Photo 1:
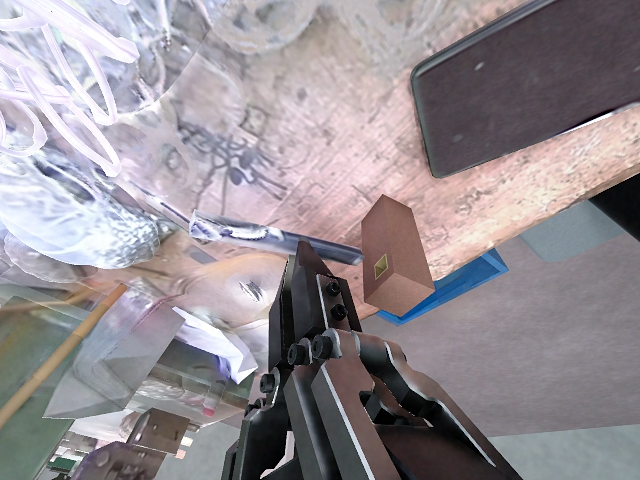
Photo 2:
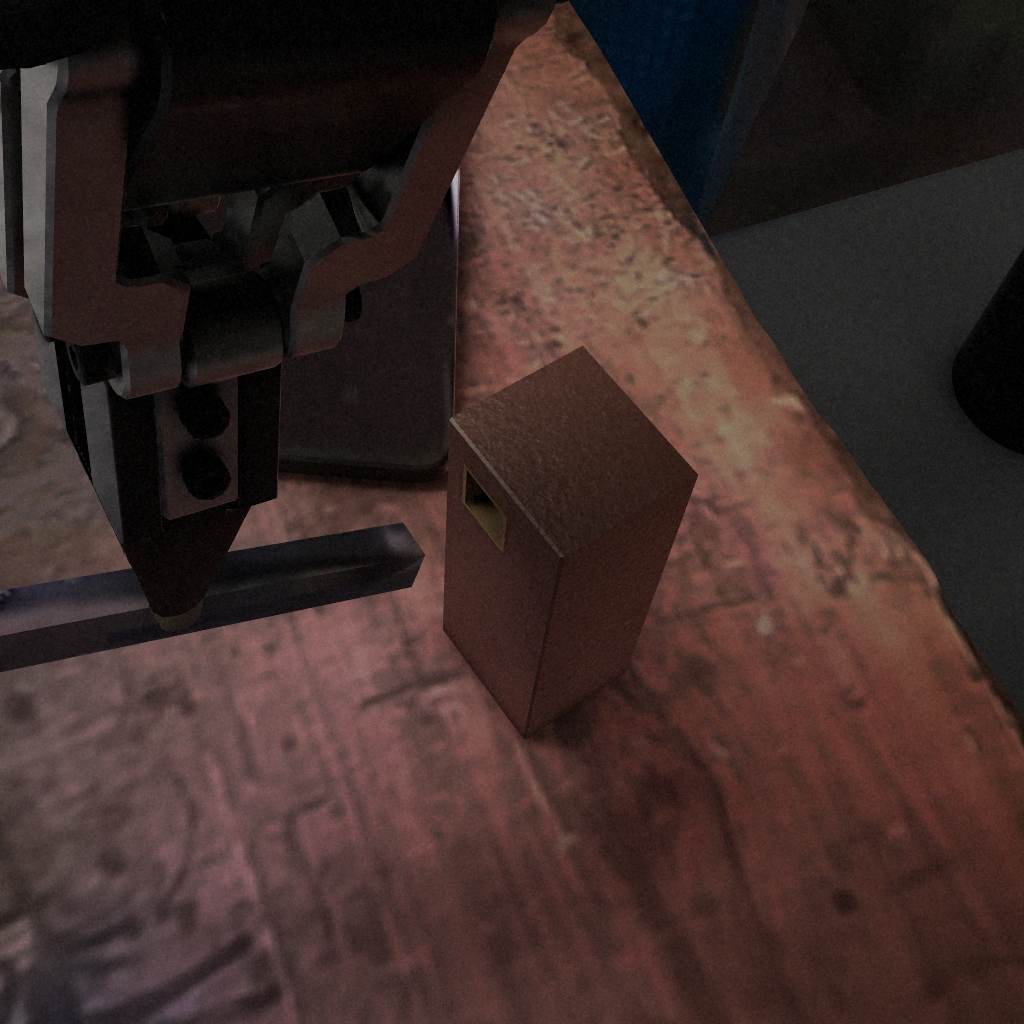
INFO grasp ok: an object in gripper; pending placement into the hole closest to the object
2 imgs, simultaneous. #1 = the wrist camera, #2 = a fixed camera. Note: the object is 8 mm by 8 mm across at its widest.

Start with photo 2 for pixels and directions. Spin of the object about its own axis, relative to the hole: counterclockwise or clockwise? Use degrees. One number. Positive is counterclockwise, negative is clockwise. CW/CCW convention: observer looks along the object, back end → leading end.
+7
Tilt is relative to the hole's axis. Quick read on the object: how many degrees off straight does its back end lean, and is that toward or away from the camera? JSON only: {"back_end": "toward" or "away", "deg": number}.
{"back_end": "toward", "deg": 19}
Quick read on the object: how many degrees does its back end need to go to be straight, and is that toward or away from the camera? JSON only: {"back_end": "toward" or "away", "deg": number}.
{"back_end": "away", "deg": 19}
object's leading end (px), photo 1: (358, 257)
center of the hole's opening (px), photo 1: (380, 266)
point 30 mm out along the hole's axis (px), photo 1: (338, 248)
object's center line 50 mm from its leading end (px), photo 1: (288, 242)
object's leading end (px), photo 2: (407, 554)
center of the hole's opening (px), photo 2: (483, 509)
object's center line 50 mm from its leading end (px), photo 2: (123, 608)
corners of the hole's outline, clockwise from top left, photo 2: (466, 469), (503, 516), (500, 547), (465, 502)
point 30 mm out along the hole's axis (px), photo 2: (338, 593)
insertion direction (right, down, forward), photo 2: [0.81, -0.48, 0.33]
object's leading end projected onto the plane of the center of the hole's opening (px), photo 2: (484, 509)
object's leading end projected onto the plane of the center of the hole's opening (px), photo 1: (380, 266)
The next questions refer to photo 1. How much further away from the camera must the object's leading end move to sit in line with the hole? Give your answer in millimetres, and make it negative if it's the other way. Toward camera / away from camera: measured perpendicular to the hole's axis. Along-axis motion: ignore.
0
